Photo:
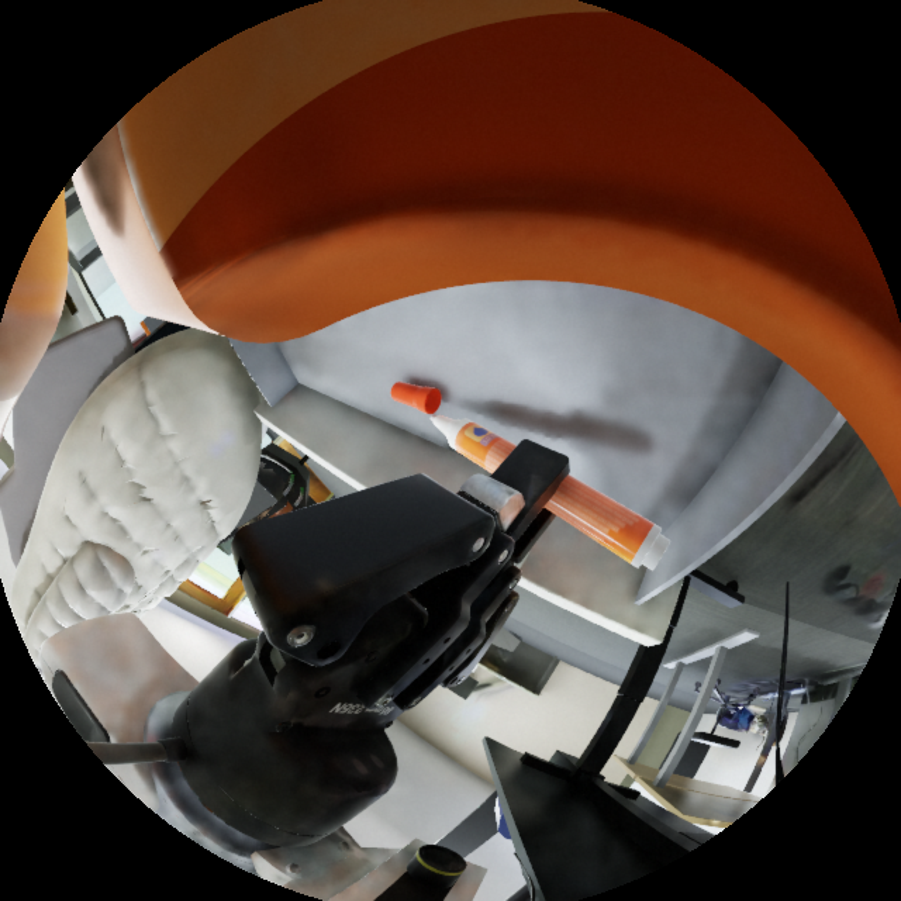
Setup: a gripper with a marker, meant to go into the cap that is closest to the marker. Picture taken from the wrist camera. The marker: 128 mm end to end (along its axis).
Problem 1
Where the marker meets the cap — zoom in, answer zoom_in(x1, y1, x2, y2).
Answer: zoom_in(360, 330, 510, 480)
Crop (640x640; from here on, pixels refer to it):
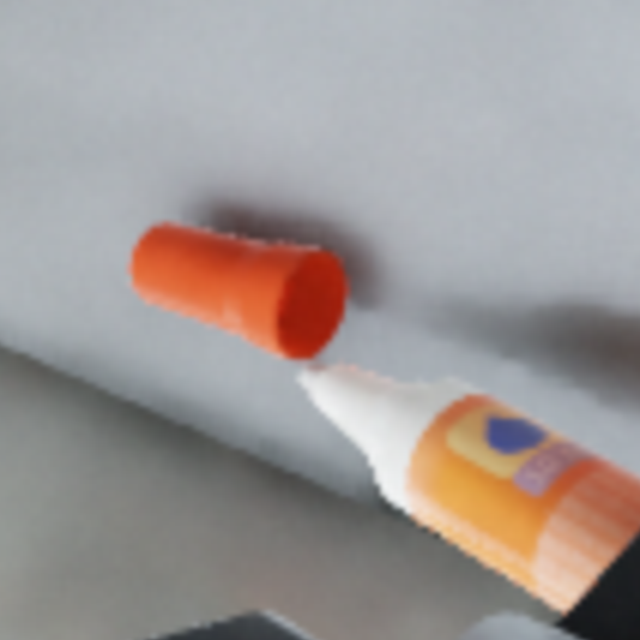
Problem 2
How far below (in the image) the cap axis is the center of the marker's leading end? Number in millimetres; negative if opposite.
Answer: +8
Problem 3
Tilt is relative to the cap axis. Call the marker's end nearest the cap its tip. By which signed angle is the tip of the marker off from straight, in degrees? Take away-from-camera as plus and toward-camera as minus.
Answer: +12°
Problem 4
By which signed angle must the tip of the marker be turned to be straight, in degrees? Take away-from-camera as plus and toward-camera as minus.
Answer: -12°
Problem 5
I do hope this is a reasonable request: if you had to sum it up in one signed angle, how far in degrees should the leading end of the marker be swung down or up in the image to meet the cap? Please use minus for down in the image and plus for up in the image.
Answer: -8°
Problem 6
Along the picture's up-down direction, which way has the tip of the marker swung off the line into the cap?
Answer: Upward
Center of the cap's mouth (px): [311, 305]
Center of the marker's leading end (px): [307, 372]
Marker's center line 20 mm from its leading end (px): [410, 432]
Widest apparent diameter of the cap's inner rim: 102 px
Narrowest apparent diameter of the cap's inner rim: 61 px
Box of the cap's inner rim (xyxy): [277, 256, 343, 355]
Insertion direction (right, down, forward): [-0.80, -0.31, 0.51]
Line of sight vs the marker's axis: 43°
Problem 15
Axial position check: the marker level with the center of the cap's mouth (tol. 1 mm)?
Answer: Yes
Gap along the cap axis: 1 mm
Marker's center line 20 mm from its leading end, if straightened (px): [438, 416]
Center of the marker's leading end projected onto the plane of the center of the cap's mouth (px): [301, 370]
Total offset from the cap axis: 8 mm
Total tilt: 14°
